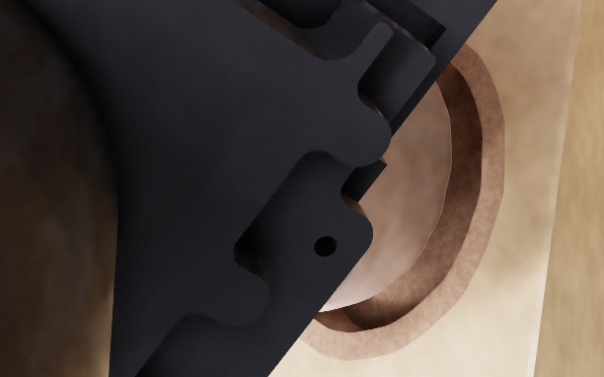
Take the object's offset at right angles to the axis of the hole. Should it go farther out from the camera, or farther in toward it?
Farther in toward the camera, 3.9 mm.
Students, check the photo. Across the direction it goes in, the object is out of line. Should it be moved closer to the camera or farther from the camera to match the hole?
Closer
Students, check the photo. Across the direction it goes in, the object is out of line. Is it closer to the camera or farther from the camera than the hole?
Farther
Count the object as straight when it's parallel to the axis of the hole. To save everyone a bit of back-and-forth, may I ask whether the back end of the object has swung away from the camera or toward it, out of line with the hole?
Toward
